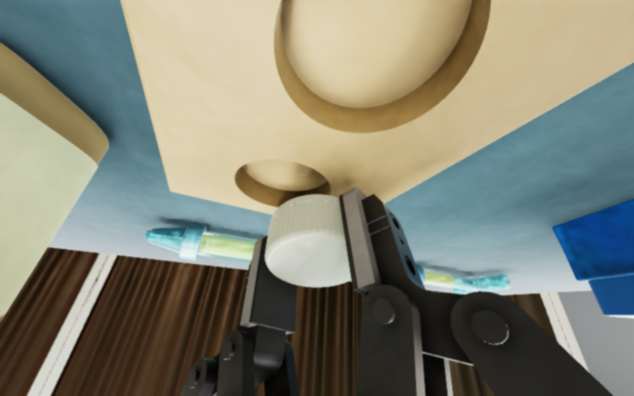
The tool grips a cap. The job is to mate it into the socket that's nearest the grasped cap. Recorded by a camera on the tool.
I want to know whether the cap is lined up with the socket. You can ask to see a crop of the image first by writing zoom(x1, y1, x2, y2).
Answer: zoom(160, 40, 460, 340)
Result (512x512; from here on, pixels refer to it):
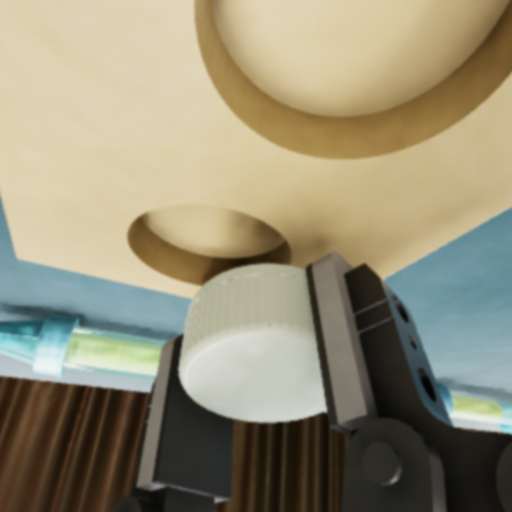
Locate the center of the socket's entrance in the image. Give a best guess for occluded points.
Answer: x=211, y=253
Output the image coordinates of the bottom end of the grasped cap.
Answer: x=267, y=320
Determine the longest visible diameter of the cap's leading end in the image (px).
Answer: 159
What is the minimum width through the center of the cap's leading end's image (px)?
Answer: 101
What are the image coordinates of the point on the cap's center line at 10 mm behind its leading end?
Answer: x=267, y=352
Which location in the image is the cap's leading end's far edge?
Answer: x=259, y=364
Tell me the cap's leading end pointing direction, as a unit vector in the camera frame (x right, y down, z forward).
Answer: [0.00, -0.69, 0.73]
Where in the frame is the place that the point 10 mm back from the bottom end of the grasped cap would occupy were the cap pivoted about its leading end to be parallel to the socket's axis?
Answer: x=265, y=358
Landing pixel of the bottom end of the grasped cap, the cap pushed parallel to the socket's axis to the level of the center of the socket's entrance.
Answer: x=271, y=266
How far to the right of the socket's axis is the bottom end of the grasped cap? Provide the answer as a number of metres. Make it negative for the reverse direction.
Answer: 0.0169
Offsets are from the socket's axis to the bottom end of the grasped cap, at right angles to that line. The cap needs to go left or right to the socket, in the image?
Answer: Left
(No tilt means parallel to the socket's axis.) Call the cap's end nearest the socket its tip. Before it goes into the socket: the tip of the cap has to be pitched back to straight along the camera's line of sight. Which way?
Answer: Toward the lens
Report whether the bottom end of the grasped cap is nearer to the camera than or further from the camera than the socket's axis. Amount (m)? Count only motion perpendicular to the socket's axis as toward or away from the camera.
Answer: 0.0035 m further
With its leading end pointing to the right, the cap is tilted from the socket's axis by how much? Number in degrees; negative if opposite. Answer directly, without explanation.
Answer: -1
